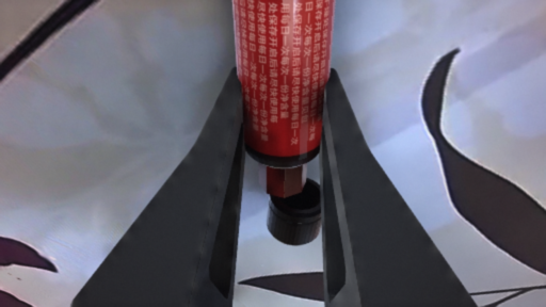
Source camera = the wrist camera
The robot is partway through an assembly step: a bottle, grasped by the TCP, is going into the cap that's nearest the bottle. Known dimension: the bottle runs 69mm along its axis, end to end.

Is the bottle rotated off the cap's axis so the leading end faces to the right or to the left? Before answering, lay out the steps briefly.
Leading end at (282, 181)
50 mm back along its center line: (283, 35)
If it were straight, that would be at (306, 38)
The difference has a component of 22.9 px to the left
At about 3.9 px/mm, that's 22.9 / 3.9 = 5.9 mm
Its back end leans asin(5.9 / 50) = 7° that way, so its leading end points to the right
Final answer: Right
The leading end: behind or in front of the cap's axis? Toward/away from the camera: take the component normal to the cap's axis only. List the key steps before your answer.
Leading end at (282, 181), cap at (299, 193)
Gap along the axis ≈ 6.3 mm
Pushed straight in, it lands at (280, 195)
Its miss has a component of 5.2 px toward the viewer
Scale that way ≈ 2.06 px/mm
Offset = 5.2 / 2.06 = 2.5 mm
Final answer: In front
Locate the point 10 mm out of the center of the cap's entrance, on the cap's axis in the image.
(303, 171)
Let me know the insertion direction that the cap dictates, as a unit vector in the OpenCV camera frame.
[-0.11, 0.77, 0.63]
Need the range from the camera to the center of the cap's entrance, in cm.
15.2 cm
